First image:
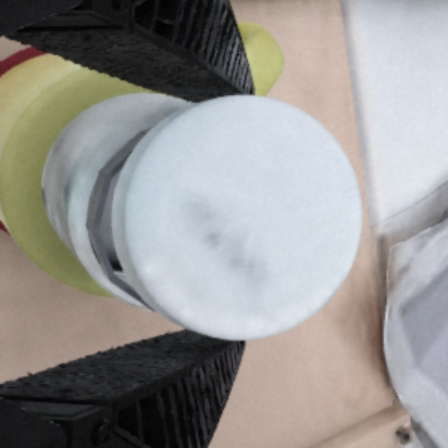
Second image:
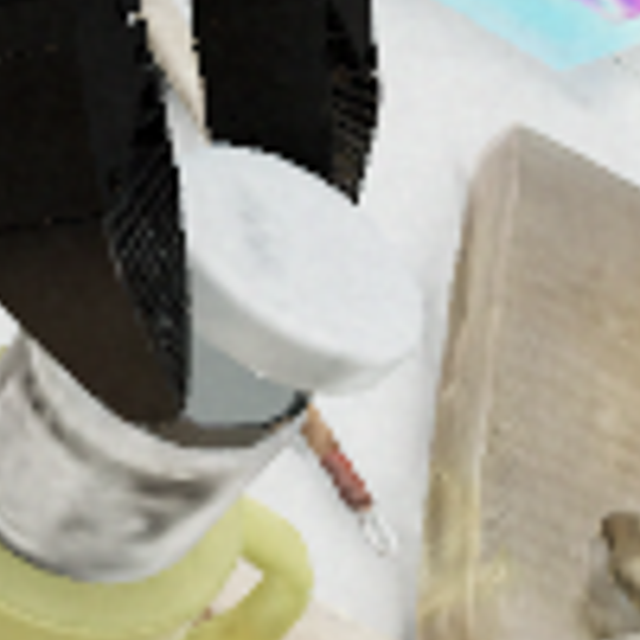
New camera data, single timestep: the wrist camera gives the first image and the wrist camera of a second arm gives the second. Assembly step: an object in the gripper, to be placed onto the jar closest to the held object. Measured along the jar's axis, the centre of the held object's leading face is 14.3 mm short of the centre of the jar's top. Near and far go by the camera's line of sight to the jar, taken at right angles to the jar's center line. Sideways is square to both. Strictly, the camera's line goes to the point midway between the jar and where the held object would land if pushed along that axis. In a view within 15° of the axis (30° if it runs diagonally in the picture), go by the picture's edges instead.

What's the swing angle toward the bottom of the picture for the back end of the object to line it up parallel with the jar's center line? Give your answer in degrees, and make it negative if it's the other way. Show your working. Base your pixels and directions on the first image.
Leading end at (240, 216)
10 mm back along its center line: (257, 217)
If it were straight, that would be at (256, 225)
The difference has a component of 7.8 px toward the top of the picture
At about 4.23 px/mm, that's 7.8 / 4.23 = 1.8 mm
Its back end leans asin(1.8 / 10) = 10° that way, so its leading end points toward the bottom of the picture
So: 10
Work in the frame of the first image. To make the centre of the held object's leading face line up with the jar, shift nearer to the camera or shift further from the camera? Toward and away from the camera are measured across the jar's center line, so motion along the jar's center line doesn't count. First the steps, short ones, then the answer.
The first image: leading end at (240, 216), jar at (204, 220)
The second image: leading end at (265, 284), jar at (202, 325)
Let g be the gap along the axis, d the offset away from the first image's camera, and s the offset downward in the first image
s ≈ -5.4 mm
In the first image it looks 6.5 mm out along the axis: 0.39 g + 0.92 d + 0.03 s = 6.5
In the second image it looks 13.0 mm out along the axis: 0.74 g - 0.41 d - 0.54 s = 13.0
Solving: g = 14.3 mm, d = 1.2 mm
So: Nearer
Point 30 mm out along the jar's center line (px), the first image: (249, 248)
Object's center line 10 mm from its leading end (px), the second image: (299, 250)
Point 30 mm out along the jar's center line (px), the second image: (283, 232)
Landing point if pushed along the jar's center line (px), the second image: (228, 327)
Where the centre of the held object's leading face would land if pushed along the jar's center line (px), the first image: (220, 205)
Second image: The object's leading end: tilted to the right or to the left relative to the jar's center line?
Left
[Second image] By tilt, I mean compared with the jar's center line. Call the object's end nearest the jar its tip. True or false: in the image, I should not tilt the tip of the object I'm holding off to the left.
True
